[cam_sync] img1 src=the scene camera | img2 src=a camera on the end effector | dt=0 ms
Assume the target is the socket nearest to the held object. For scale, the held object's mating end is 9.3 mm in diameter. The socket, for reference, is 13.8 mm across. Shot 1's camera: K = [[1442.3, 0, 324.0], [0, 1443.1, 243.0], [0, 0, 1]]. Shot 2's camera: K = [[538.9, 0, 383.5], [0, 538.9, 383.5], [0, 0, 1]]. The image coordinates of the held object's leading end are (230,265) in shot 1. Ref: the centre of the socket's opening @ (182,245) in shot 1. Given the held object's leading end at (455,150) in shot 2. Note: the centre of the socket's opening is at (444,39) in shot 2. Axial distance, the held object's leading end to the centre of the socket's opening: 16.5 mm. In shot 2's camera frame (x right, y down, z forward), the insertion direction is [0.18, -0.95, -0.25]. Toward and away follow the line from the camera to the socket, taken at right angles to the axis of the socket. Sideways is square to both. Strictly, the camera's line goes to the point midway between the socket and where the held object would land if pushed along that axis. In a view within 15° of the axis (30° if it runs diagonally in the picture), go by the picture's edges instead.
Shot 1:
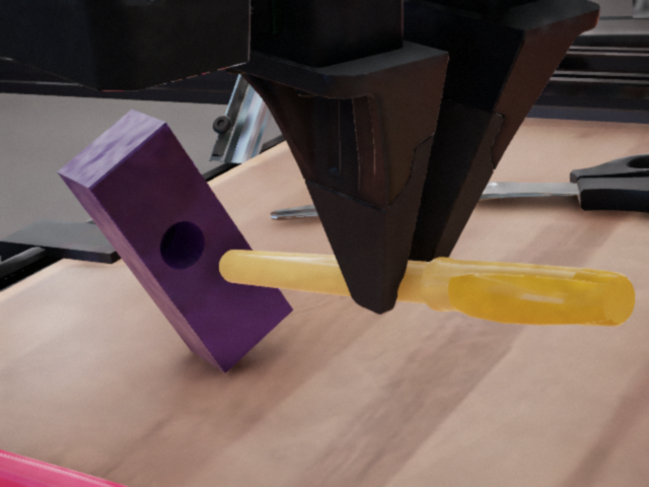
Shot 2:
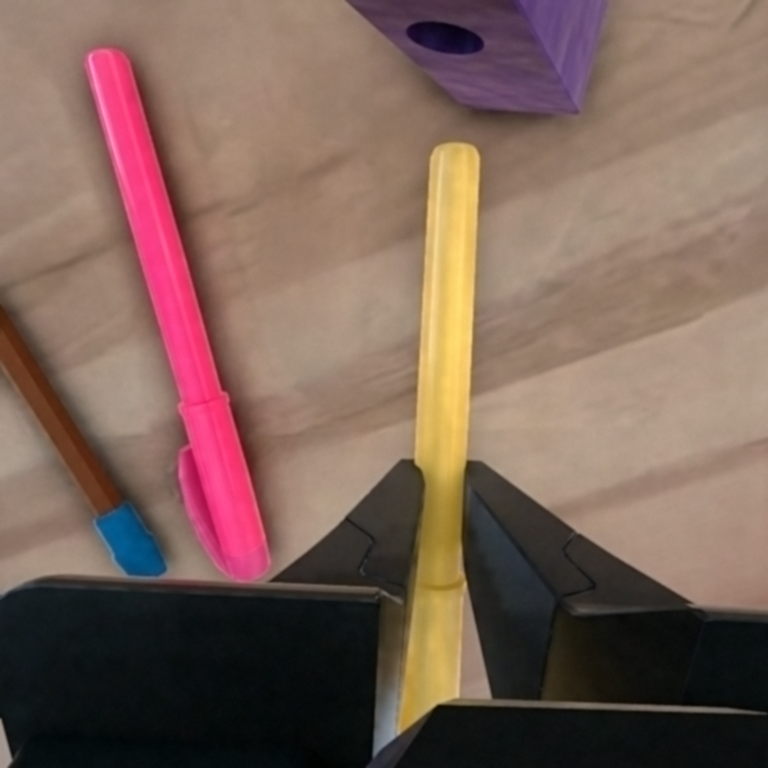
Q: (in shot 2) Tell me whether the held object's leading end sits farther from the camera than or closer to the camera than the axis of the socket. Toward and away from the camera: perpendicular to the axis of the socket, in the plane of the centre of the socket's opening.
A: farther
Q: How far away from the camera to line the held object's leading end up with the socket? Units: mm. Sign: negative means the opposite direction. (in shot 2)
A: -3.5
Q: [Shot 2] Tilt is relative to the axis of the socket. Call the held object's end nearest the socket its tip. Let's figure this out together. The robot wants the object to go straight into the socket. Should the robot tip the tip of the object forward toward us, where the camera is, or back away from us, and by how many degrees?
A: Forward toward us, 9 degrees.
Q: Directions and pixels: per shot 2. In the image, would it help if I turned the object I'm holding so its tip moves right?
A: Yes
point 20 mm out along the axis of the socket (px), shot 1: (216,263)
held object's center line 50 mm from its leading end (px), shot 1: (348,276)
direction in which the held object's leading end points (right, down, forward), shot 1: [-0.63, -0.04, 0.78]
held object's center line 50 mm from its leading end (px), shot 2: (442,415)
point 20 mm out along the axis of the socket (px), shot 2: (421,161)
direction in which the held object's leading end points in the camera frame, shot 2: [0.04, -1.00, -0.09]
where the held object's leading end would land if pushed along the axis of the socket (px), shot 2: (475,52)
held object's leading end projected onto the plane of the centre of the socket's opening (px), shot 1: (202,251)
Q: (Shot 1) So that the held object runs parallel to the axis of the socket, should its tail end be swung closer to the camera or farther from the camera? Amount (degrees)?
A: closer, 1°
